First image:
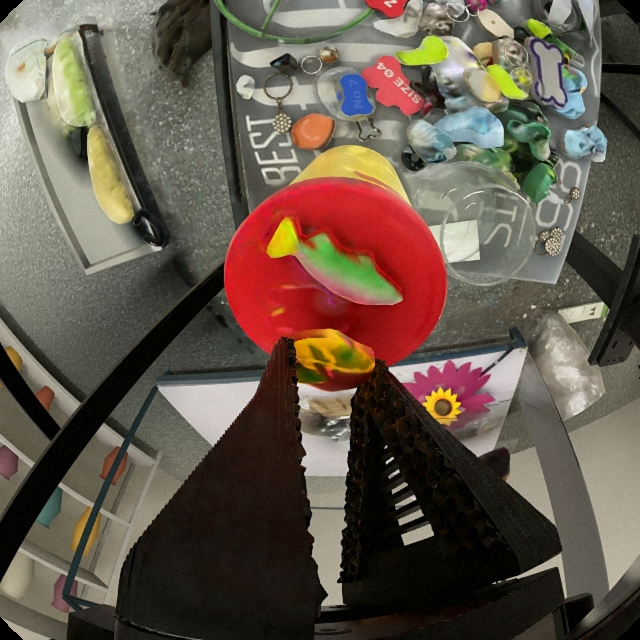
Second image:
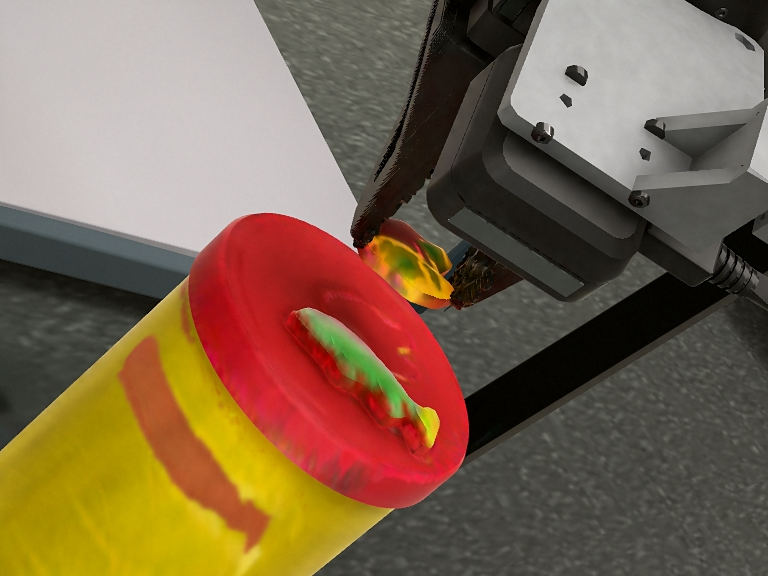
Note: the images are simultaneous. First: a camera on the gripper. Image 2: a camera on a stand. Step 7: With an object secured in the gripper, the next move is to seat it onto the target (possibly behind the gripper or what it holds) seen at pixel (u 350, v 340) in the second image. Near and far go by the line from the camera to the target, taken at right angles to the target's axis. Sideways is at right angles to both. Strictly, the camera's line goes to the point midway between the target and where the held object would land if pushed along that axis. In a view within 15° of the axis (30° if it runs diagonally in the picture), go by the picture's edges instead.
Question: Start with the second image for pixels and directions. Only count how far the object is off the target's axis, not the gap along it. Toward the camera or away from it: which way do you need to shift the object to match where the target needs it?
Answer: Toward
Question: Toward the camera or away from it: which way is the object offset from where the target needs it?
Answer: Away
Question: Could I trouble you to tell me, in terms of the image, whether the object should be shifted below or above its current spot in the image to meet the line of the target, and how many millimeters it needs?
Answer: Below, 5.1 mm
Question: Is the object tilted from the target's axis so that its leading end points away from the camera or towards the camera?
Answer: Away
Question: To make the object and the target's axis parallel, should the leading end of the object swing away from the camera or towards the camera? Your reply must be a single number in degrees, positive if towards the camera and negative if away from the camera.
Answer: +3
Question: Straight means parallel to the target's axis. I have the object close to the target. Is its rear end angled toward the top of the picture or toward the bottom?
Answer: Top
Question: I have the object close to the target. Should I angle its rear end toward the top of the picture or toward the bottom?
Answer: Bottom
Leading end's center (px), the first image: [326, 357]
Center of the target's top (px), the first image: [332, 300]
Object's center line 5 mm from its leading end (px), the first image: [326, 368]
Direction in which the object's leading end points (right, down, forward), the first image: [0.05, -0.63, 0.78]
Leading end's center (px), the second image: [402, 267]
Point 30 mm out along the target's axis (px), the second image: [429, 270]
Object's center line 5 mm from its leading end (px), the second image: [414, 255]
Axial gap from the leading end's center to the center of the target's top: 22.3 mm
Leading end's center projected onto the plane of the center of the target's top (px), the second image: [345, 319]
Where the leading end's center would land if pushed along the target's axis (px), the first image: [332, 316]
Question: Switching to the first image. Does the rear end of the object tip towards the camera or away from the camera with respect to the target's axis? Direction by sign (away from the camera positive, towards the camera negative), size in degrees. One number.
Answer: 0
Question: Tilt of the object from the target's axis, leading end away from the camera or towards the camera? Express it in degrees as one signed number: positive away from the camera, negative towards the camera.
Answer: 0
